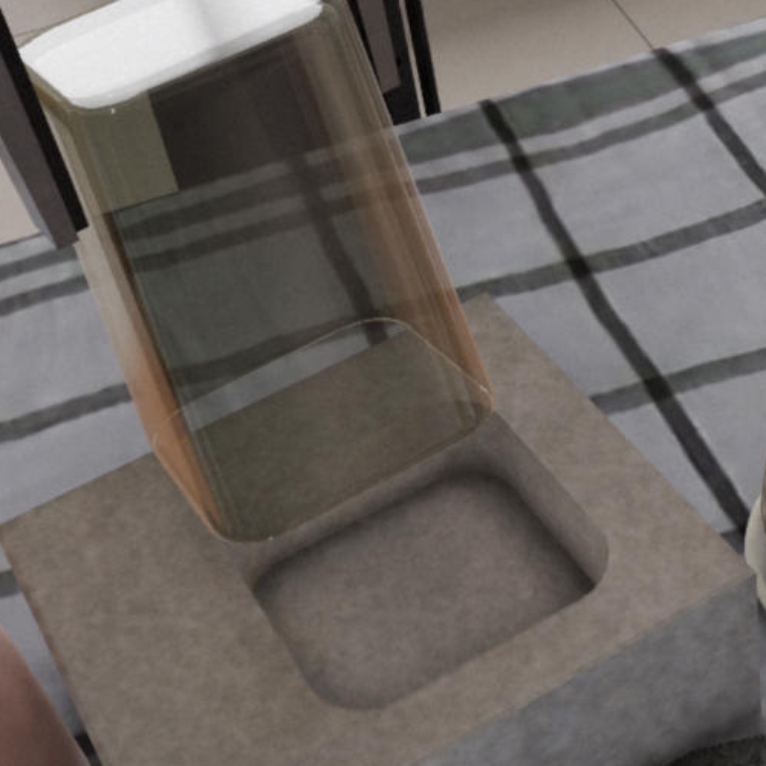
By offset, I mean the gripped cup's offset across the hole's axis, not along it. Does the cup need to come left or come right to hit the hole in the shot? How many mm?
Right, 12.1 mm
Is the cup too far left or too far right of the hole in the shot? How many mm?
Left, 12.1 mm
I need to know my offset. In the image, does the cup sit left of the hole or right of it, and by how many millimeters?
Left of it, 12.1 mm
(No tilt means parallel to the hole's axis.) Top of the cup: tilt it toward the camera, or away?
Toward
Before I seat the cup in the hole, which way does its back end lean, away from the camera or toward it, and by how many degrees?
Away from the camera, by 12 degrees.
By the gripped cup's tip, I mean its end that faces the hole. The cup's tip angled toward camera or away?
toward
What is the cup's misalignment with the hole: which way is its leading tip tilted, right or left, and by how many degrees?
Right, 4 degrees
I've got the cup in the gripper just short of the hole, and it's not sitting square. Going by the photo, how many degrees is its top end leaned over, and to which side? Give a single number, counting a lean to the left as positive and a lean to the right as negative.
4°
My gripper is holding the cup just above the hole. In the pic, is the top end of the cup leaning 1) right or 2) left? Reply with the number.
2
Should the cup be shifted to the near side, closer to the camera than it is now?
Yes
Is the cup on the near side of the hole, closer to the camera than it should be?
No
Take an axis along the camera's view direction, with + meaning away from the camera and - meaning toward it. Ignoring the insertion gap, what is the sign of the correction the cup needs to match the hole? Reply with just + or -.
-
